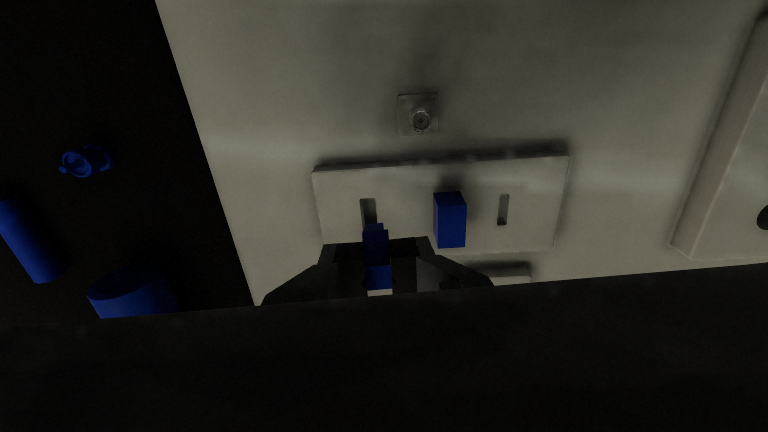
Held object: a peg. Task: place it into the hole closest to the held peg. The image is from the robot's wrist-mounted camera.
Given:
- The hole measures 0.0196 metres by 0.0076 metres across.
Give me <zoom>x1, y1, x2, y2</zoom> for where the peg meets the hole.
<zoom>290, 160, 440, 310</zoom>
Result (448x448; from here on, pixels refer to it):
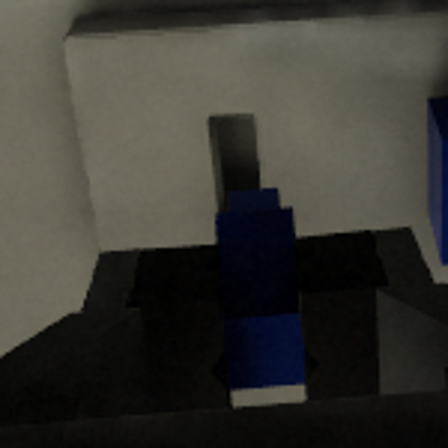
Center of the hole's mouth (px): (236, 169)
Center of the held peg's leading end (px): (259, 249)
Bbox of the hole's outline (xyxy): [206, 113, 264, 222]
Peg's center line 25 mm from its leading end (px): (264, 351)
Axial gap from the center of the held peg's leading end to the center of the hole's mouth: 25.3 mm
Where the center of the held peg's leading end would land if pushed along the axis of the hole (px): (264, 167)

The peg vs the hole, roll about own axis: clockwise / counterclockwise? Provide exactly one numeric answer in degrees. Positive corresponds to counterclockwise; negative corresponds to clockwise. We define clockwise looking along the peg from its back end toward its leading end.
0

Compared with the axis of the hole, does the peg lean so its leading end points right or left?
Left

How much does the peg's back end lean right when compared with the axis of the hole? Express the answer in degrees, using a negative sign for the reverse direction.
3

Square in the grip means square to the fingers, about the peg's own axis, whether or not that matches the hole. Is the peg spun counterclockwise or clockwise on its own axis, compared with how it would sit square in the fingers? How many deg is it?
0 deg

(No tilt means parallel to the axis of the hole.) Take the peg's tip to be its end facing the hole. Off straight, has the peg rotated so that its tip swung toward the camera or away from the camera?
Away from the camera

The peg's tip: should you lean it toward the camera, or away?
toward

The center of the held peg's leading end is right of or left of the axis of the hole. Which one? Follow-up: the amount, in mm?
Right, 4.5 mm

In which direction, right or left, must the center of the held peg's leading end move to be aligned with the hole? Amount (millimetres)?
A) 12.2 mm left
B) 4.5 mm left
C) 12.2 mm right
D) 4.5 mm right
B
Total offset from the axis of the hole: 4.6 mm
